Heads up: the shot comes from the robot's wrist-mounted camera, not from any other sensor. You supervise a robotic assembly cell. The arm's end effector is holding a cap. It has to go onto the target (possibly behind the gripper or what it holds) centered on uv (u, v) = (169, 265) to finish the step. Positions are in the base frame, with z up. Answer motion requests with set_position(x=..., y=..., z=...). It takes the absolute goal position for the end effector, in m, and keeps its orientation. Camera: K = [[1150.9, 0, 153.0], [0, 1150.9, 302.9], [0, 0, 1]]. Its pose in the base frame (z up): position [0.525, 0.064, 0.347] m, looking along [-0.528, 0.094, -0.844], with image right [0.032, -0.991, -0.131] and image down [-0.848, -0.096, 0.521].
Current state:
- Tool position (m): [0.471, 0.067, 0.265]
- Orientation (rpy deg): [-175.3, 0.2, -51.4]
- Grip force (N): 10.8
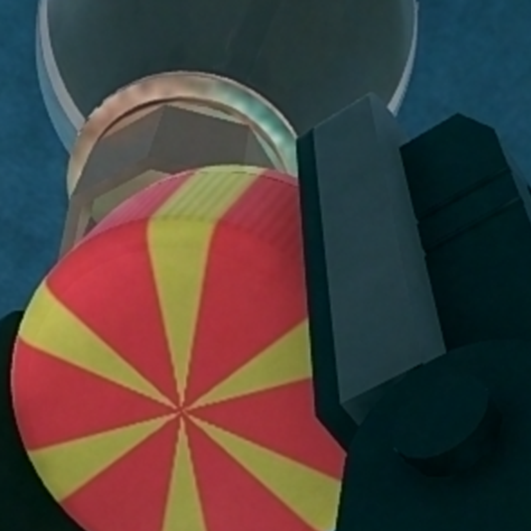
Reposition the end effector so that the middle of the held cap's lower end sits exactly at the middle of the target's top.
set_position(x=0.464, y=0.076, z=0.242)
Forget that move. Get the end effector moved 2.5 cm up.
set_position(x=0.471, y=0.067, z=0.290)
